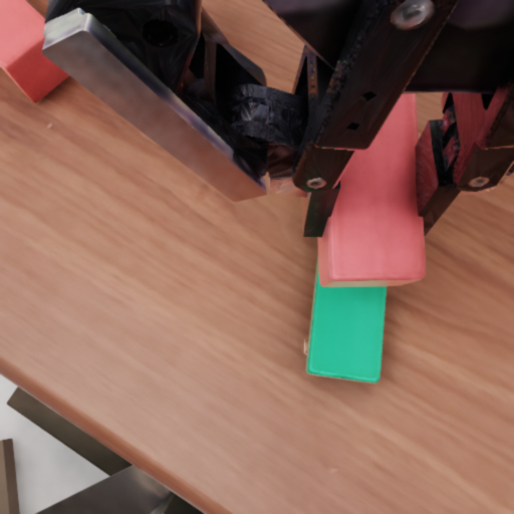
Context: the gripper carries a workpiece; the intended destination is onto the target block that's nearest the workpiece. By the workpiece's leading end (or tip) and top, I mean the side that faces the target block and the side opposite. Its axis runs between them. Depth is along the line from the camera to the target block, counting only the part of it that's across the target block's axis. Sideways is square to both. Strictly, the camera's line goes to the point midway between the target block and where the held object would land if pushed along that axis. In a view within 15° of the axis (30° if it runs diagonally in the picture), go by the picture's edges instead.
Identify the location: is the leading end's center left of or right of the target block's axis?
left
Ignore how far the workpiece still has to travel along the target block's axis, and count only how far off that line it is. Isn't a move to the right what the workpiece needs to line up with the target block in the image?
Yes
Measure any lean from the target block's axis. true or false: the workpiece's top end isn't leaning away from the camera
true
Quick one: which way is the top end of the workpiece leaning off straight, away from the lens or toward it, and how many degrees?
Toward the lens, 7°
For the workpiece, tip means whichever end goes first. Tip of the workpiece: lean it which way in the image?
Right
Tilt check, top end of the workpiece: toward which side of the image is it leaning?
Right
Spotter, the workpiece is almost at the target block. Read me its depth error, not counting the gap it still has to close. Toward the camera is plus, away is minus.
-13 mm
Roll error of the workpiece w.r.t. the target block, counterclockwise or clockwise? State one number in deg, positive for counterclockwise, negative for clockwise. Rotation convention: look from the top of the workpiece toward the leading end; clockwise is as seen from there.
+8
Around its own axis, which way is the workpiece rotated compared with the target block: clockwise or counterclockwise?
counterclockwise
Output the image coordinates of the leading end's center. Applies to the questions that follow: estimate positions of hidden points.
[356, 204]
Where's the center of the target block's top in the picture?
[353, 266]
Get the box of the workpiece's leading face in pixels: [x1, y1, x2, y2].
[314, 124, 400, 287]
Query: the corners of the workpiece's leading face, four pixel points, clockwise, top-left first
[314, 125], [391, 124], [400, 286], [318, 287]
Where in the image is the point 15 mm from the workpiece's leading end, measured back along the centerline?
[364, 193]
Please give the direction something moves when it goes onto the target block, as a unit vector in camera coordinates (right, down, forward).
[0.05, 0.27, 0.96]
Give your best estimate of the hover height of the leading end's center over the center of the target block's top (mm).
30
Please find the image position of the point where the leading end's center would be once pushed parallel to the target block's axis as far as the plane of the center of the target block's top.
[345, 231]
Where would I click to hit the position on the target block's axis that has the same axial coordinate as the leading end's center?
[365, 245]
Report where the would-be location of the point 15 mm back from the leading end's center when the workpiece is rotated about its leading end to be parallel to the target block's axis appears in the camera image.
[362, 187]
